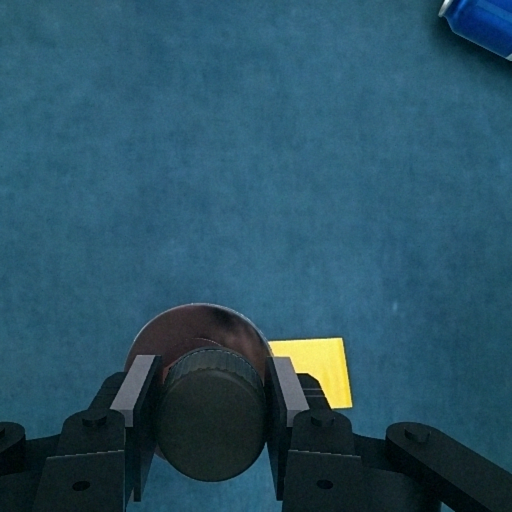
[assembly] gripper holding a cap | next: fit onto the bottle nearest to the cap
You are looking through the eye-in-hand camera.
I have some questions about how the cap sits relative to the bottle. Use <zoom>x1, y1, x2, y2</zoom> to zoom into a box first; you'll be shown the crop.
<zoom>120, 280, 330, 490</zoom>
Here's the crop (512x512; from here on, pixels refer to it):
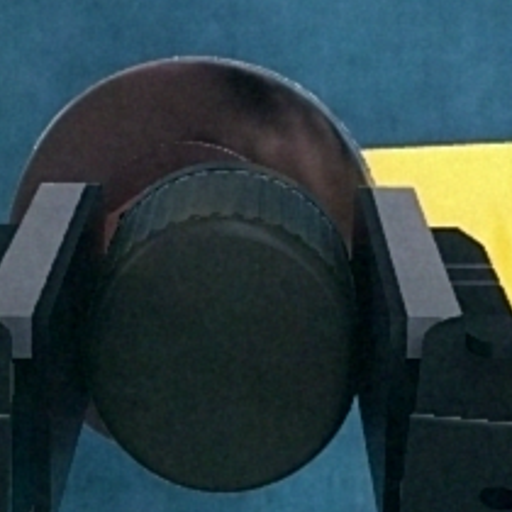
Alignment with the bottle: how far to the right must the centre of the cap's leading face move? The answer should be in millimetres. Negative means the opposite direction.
-5
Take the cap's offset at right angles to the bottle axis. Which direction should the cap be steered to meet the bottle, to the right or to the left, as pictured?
It should be steered to the left.
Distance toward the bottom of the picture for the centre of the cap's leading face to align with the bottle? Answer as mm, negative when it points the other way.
-2
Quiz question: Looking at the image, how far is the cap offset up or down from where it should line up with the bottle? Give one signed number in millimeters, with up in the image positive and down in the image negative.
-2 mm
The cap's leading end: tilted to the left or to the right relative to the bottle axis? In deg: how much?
1.4° right
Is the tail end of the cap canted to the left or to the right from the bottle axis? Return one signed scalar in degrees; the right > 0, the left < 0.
-1.4
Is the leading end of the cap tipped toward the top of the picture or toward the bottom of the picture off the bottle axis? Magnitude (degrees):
17.4° up
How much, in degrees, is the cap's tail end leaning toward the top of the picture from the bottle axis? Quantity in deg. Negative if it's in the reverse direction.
-17.4
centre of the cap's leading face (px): (228, 288)
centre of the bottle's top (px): (184, 265)
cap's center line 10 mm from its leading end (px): (225, 322)
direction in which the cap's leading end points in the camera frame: [-0.05, -0.11, 0.99]
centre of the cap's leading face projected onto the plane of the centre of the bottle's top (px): (228, 285)
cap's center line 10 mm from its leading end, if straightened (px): (228, 294)
